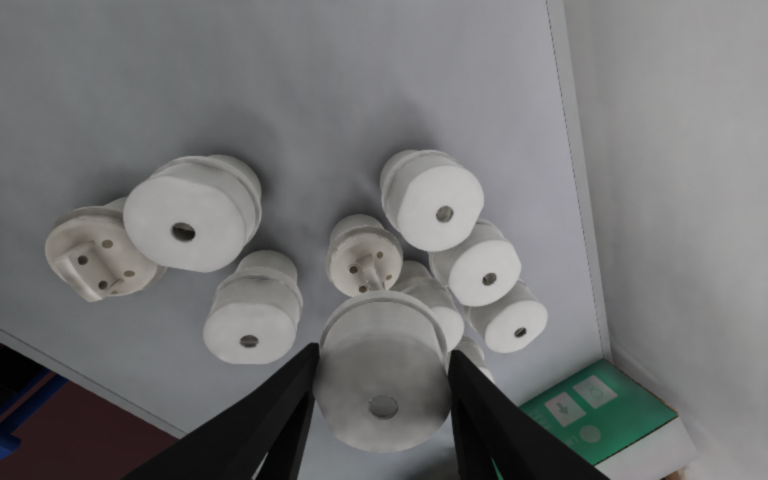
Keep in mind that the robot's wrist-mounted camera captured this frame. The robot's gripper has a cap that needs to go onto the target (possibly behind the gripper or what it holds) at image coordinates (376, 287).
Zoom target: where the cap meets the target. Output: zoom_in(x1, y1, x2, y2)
zoom_in(250, 250, 480, 480)
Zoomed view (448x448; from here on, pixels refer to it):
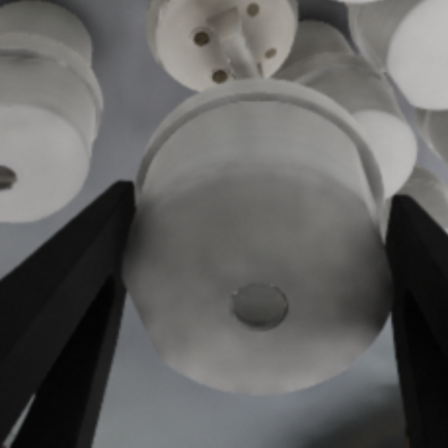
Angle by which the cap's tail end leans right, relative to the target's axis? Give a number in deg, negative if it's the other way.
-8
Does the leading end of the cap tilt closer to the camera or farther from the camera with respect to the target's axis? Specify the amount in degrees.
farther, 15°
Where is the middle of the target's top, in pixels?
[246, 73]
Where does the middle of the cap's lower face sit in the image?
[259, 188]
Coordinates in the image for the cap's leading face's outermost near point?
[233, 79]
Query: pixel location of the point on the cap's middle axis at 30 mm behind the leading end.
[258, 301]
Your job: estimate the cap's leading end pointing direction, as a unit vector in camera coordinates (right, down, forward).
[0.00, -0.24, 0.97]
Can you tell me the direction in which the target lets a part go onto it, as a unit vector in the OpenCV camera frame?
[-0.20, -0.44, 0.88]
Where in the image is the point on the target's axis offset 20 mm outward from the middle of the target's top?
[260, 120]
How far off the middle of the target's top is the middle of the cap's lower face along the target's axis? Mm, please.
41.1 mm
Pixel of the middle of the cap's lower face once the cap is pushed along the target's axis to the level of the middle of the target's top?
[230, 74]
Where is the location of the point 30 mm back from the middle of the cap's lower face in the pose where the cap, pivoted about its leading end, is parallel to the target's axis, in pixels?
[295, 327]
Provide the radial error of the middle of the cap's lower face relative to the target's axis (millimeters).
4.4 mm
